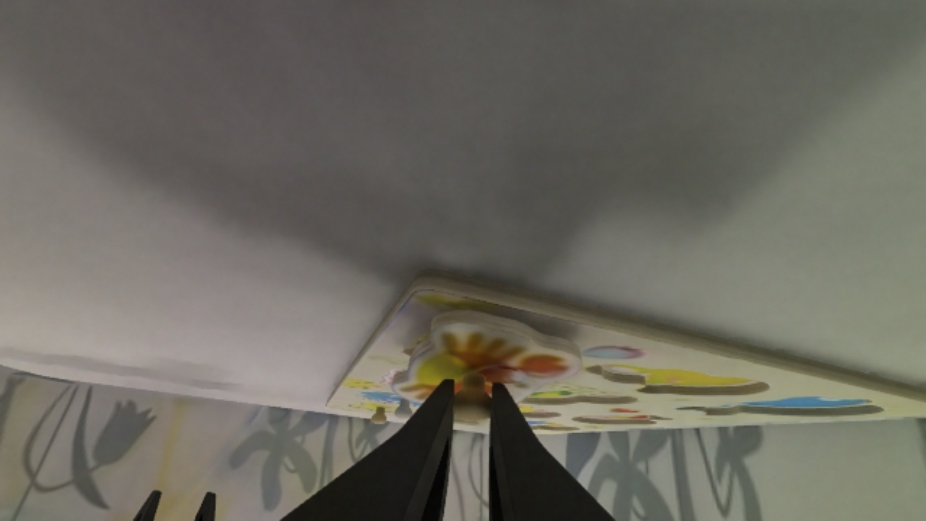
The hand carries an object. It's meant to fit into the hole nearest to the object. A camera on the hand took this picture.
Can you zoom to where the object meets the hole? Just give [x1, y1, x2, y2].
[320, 150, 650, 480]
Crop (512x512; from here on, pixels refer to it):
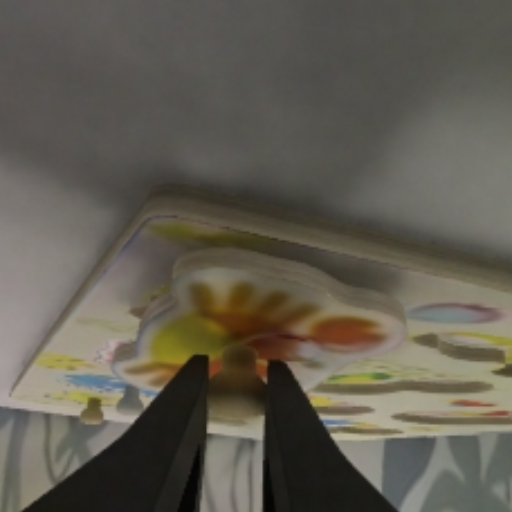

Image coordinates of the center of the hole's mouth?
[250, 309]

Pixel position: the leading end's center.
[247, 337]

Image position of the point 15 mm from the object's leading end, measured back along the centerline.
[242, 416]

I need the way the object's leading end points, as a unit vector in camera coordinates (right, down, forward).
[0.09, -0.76, 0.64]

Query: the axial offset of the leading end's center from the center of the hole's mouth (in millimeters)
9.1 mm

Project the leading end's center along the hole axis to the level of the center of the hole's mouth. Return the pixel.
[251, 292]

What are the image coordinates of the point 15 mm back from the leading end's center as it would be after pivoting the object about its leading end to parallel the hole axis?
[241, 420]

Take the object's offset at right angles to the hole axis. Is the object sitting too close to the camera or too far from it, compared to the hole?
Too close

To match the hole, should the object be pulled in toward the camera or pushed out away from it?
Pushed out

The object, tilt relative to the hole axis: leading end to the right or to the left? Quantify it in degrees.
0 deg

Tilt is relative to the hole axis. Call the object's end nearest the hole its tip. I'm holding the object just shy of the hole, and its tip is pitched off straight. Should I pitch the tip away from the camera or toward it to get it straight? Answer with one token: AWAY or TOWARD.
TOWARD
